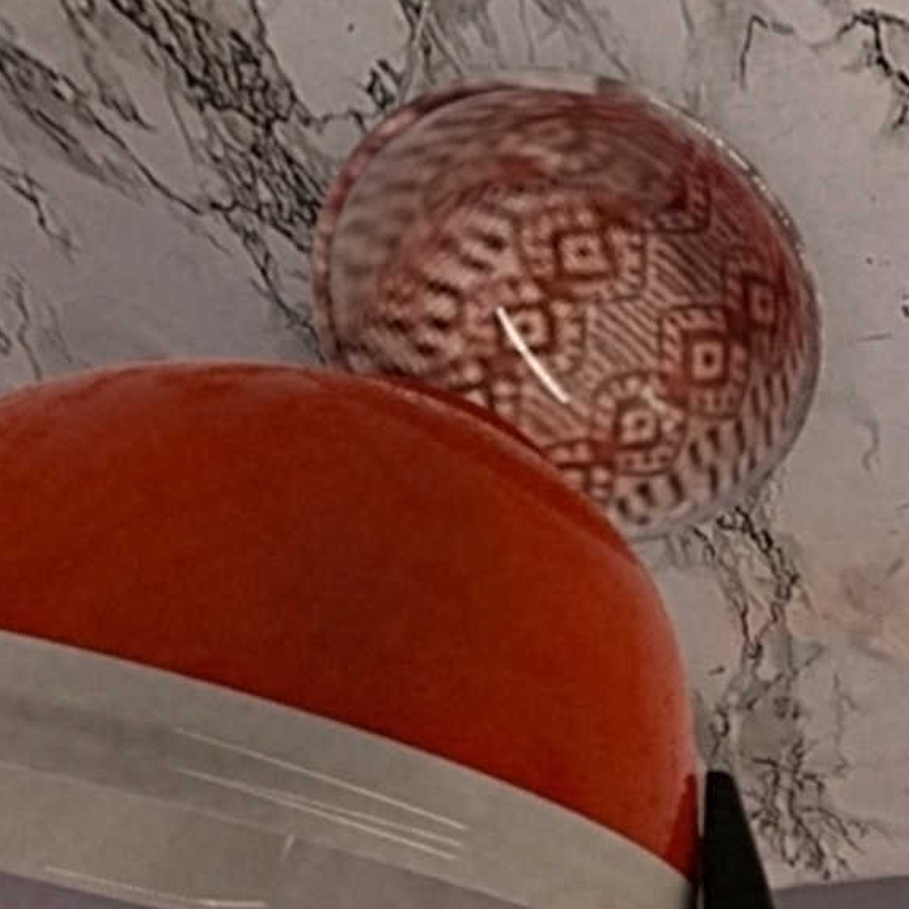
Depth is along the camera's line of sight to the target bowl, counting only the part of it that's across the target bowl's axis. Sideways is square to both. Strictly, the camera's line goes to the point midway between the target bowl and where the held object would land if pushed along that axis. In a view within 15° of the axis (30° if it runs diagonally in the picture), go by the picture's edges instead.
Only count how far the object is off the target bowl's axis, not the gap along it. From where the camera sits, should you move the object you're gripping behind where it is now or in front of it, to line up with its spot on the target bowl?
In front
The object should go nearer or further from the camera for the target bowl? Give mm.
Nearer, 14.1 mm.
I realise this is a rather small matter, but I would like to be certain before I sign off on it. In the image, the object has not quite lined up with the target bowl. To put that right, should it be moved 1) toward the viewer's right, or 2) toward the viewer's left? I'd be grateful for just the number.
1
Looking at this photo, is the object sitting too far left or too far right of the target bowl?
It's sitting too far left.
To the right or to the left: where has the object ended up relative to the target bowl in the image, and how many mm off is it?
To the left, 7.4 mm
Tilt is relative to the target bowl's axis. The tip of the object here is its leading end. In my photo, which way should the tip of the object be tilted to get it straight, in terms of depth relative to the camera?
Away from the camera
